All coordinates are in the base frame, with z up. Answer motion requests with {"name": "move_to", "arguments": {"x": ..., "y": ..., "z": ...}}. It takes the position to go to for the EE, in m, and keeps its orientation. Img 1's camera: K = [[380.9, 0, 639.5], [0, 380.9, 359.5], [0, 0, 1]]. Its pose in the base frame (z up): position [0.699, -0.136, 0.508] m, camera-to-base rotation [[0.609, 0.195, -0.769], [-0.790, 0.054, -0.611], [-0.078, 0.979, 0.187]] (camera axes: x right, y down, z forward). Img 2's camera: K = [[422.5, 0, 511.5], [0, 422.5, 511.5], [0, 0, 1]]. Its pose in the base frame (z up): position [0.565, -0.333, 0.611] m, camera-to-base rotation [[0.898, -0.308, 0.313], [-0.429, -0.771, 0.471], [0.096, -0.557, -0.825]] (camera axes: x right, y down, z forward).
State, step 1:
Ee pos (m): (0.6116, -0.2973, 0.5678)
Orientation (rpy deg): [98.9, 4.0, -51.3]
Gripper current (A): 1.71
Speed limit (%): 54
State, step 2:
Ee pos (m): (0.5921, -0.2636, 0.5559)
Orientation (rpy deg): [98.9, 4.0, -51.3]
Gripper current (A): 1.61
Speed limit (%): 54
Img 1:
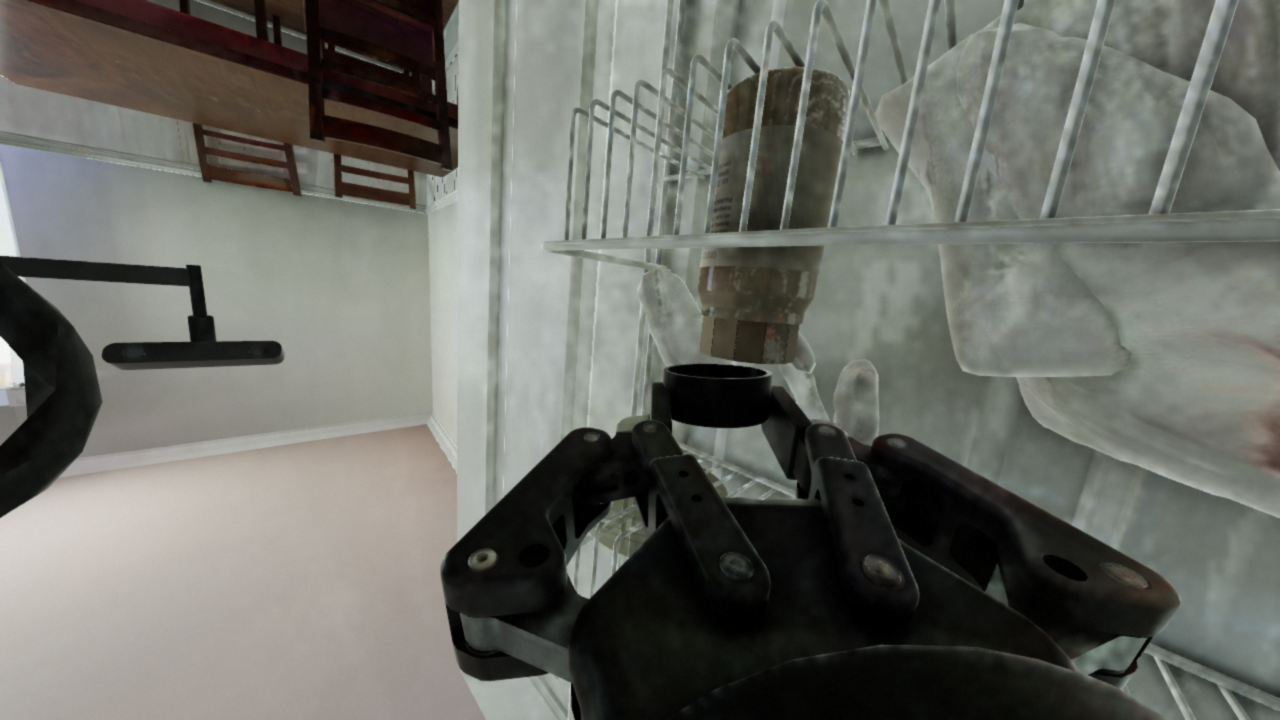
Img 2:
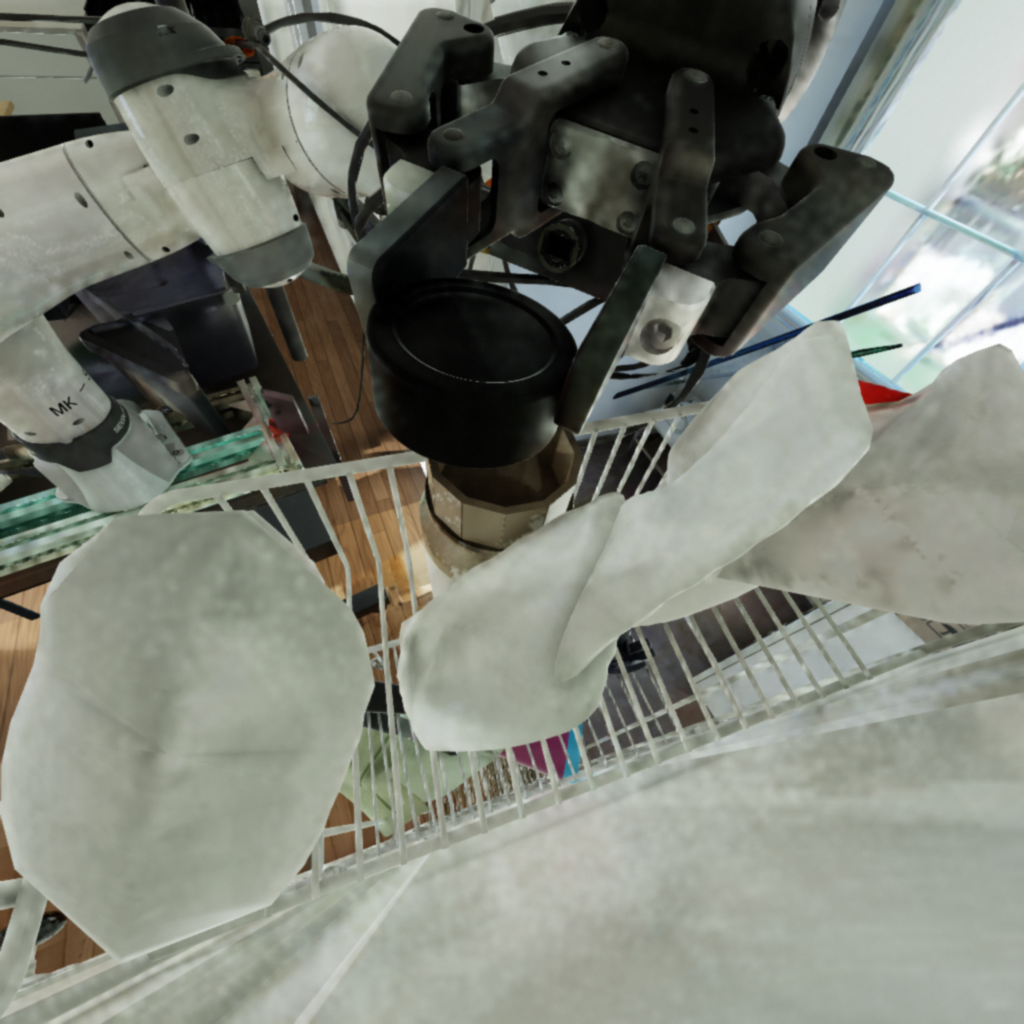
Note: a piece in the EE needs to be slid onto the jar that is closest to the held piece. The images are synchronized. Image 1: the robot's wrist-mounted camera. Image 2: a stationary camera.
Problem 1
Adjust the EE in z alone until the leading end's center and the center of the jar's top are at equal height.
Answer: {"name": "move_to", "arguments": {"x": 0.5921, "y": -0.2636, "z": 0.5492}}
